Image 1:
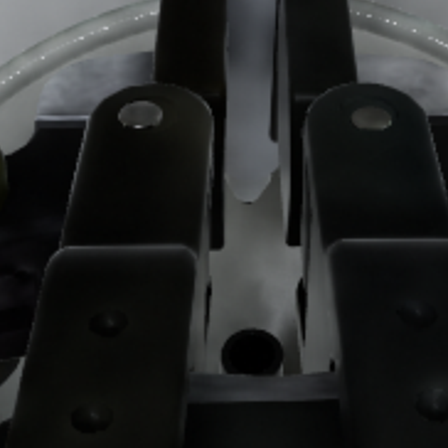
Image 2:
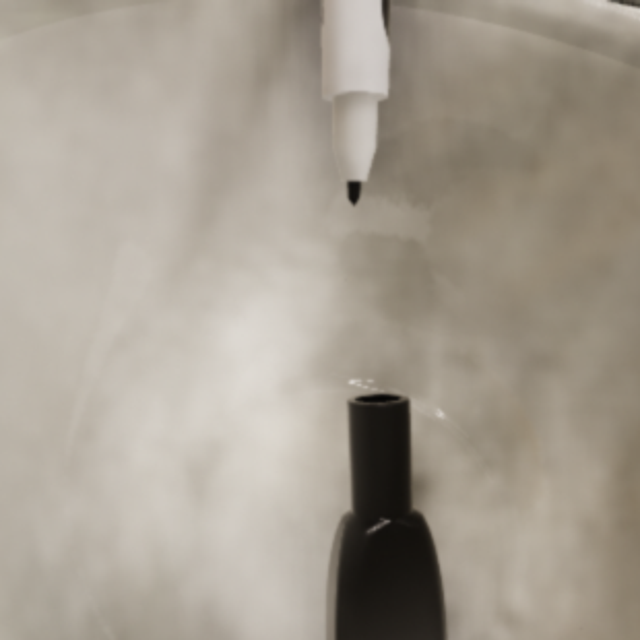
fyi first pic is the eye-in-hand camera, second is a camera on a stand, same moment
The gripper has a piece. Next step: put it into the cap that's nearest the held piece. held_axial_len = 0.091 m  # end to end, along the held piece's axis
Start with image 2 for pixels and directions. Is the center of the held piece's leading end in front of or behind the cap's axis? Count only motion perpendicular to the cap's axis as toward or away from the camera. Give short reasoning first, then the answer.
Image 2: leading end at x=353, y=207, cap at x=378, y=398
Image 1: leading end at x=247, y=203, cap at x=252, y=354
Let g be the gap along the axis, d the offset away from image 2's camera, and s the offset to the right in image 2
s ≈ -2.8 mm
In image 2 it looks 31.1 mm out along the axis: 0.99 g + 0.16 d = 31.1
In image 1 it looks 21.7 mm out along the axis: 0.57 g + 0.8 d - 0.2 s = 21.7
Solving: g = 30.7 mm, d = 4.6 mm
=> behind
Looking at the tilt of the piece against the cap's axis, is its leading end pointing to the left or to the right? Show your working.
Leading end at x=353, y=207
20 mm back along its center line: x=355, y=68
If it were straight, that would be at x=348, y=76
The difference has a component of 7.1 px to the right
At about 6.51 px/mm, that's 7.1 / 6.51 = 1.1 mm
Its back end leans asin(1.1 / 20) = 3° that way, so its leading end points to the left
=> left
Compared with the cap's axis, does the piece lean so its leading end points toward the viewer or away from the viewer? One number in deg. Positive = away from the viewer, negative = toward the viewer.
11
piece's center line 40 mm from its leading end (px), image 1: x=252, y=54
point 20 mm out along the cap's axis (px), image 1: x=255, y=275
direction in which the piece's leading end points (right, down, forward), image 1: [-0.09, 0.64, 0.76]
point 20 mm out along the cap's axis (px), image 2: x=373, y=271
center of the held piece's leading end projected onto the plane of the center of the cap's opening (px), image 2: x=361, y=394
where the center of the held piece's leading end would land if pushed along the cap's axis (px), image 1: x=243, y=327
